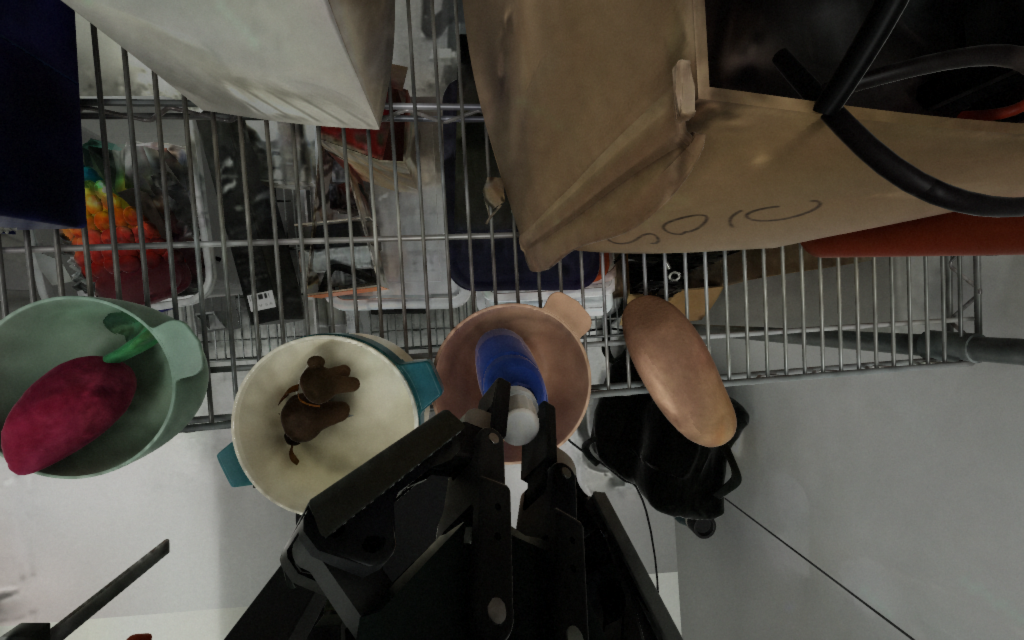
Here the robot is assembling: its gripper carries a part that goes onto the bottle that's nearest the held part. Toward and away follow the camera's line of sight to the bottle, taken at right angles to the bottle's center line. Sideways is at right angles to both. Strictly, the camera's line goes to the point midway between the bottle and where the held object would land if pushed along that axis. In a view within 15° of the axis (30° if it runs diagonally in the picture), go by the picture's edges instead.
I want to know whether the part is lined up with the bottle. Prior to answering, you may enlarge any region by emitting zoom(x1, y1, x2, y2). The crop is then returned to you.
zoom(460, 370, 560, 470)
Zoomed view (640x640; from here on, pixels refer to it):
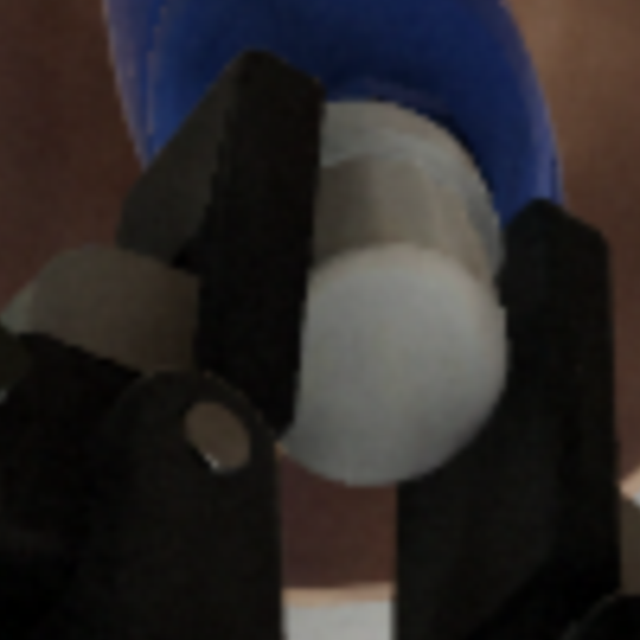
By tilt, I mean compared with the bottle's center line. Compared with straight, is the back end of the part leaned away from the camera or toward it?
Away from the camera
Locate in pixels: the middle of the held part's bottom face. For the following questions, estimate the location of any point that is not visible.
[348, 234]
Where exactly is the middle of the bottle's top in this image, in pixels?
[384, 207]
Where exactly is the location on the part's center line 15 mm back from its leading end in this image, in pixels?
[370, 313]
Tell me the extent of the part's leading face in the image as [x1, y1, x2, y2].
[205, 99, 488, 366]
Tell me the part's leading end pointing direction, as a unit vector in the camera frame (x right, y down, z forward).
[-0.11, -0.17, 0.98]
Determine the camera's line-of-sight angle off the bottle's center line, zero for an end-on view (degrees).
16.6
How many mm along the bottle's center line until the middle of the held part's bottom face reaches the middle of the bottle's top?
5 mm
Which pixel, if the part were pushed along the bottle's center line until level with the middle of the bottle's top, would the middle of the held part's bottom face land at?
[342, 220]
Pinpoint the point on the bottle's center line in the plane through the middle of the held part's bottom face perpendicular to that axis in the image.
[391, 221]
